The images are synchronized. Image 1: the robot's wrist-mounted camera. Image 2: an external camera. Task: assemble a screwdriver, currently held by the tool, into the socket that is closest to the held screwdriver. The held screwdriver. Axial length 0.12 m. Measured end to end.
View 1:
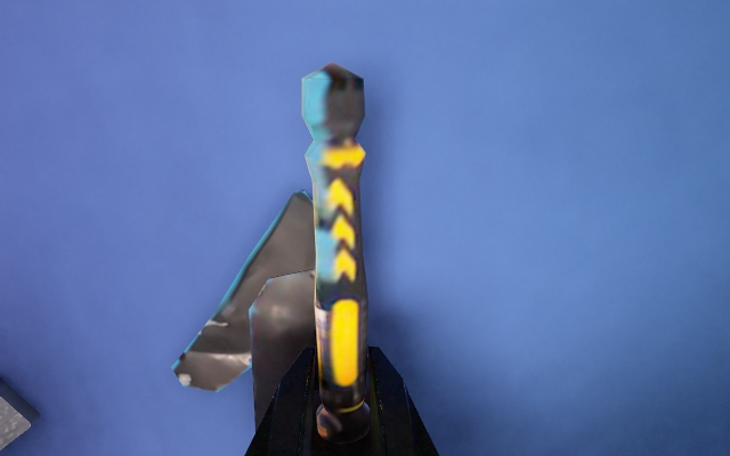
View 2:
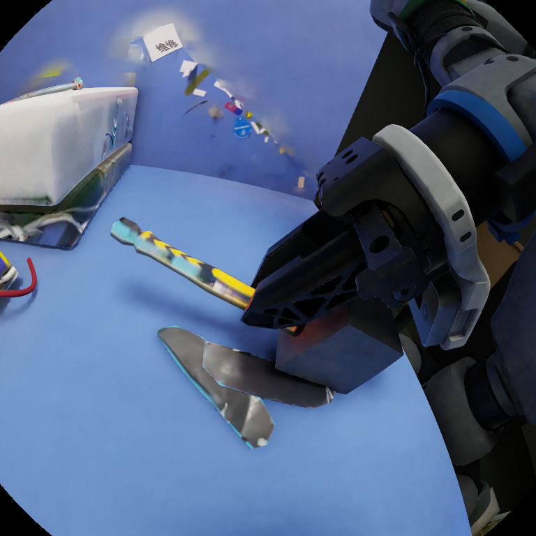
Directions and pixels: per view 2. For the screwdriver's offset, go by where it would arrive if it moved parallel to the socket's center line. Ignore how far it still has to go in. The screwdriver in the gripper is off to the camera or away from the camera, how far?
Away from the camera, 1.9 mm.
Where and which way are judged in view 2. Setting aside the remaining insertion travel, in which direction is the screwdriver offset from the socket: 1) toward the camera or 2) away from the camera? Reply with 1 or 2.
2
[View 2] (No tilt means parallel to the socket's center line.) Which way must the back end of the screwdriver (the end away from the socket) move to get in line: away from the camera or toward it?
Toward it
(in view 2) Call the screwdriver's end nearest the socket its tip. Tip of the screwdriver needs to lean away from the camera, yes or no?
Yes
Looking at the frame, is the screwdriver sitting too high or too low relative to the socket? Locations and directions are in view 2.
Too low
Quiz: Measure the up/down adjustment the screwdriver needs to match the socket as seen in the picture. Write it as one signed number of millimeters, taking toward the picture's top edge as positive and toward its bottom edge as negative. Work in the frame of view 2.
+2.0 mm
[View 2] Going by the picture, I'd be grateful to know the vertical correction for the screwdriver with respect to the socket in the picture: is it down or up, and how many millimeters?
Up, 2.0 mm
